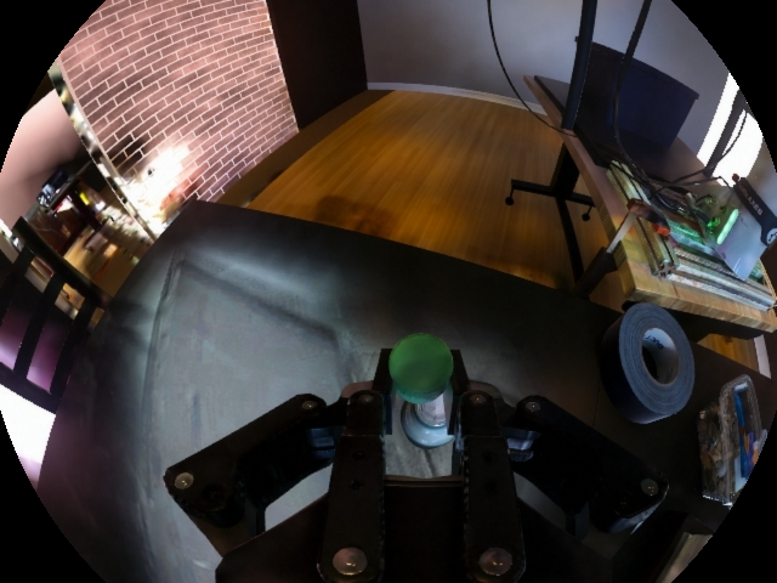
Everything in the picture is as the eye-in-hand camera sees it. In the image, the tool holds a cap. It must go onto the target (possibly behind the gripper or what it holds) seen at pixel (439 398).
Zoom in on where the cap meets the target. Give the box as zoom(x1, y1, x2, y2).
zoom(360, 300, 510, 450)
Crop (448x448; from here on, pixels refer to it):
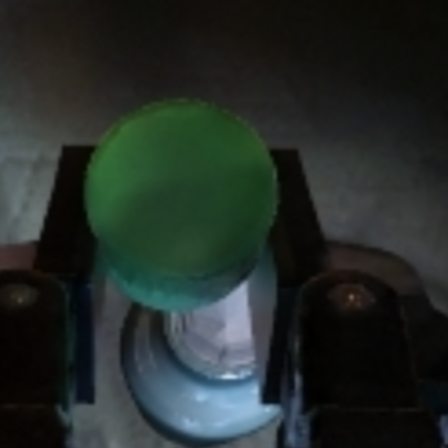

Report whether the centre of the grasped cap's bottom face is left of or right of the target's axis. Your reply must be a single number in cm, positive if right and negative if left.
-1.03

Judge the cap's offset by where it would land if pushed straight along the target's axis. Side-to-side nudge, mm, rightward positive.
10.3 mm

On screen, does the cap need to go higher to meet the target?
No
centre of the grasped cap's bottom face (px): (178, 232)
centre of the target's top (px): (237, 294)
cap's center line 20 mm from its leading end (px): (181, 191)
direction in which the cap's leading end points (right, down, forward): [0.08, 0.55, 0.83]
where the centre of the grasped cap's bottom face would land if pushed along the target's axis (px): (176, 262)
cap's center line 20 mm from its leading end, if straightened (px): (180, 191)
